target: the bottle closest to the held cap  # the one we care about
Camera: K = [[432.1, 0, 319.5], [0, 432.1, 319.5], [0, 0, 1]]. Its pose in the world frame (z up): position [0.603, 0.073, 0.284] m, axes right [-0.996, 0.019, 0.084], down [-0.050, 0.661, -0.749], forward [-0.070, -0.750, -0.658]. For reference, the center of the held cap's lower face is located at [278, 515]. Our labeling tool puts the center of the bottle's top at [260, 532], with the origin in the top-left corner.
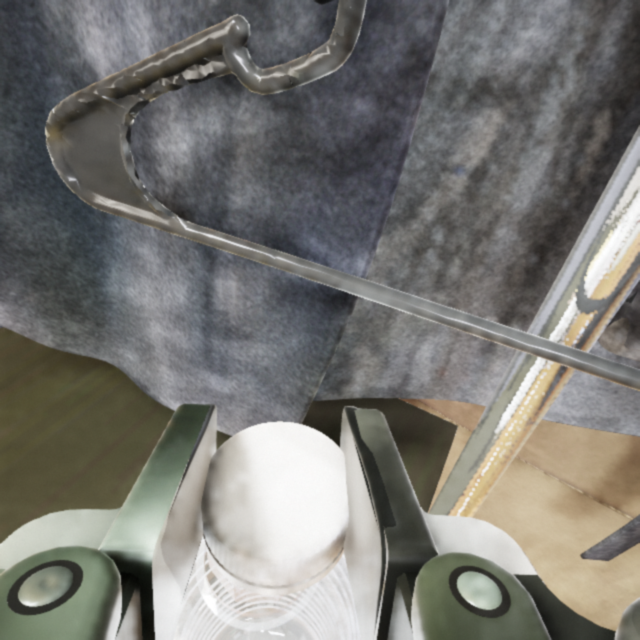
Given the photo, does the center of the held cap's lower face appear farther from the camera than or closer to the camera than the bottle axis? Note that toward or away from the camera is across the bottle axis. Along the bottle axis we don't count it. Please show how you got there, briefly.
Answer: Leading end at [278, 515], bottle at [260, 532]
Gap along the axis ≈ 12.9 mm
Pushed straight on, it lands at [276, 542]
Its miss has a component of 10.3 px closer to the camera
Scale that way ≈ 4.83 px/mm
Offset = 10.3 / 4.83 = 2.1 mm
Answer: Closer
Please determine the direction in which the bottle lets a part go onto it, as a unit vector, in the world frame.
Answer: [0.00, 0.00, -1.00]
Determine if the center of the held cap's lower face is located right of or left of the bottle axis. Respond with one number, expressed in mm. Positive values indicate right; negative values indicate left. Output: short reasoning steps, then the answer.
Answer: Leading end at [278, 515], bottle at [260, 532]
Gap along the axis ≈ 12.9 mm
Pushed straight on, it lands at [276, 542]
Its miss has a component of 16.3 px right
Scale that way ≈ 4.69 px/mm
Offset = 16.3 / 4.69 = 3.5 mm
Answer: 3.5
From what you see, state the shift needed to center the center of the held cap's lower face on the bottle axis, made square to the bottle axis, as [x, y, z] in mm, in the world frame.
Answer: [3.6, -1.9, 0.0]
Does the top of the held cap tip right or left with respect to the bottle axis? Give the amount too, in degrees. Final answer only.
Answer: 0°
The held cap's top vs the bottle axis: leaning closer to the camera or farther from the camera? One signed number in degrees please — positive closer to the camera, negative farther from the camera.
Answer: -5
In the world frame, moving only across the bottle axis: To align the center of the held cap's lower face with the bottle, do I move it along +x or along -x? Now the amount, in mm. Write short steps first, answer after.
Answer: Move right ≈ -3.5 mm, along [-1.00, -0.06, 0.00]
Move farther from the camera ≈ 2.1 mm, along [0.06, -1.00, 0.00]
x: -3.5 × -1.0 + 2.1 × 0.06 = 3.6 mm
Answer: 3.6 mm +x
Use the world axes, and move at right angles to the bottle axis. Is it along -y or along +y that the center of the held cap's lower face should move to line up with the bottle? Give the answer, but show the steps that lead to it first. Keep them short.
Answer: Move right ≈ -3.5 mm, along [-1.00, -0.06, 0.00]
Move farther from the camera ≈ 2.1 mm, along [0.06, -1.00, 0.00]
y: -3.5 × -0.06 + 2.1 × -1.0 = -1.9 mm
Answer: -y
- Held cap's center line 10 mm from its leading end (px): [279, 485]
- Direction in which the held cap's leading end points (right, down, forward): [-0.08, 0.80, 0.59]
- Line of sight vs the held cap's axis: 29°
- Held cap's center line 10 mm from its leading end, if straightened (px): [279, 489]
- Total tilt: 5°
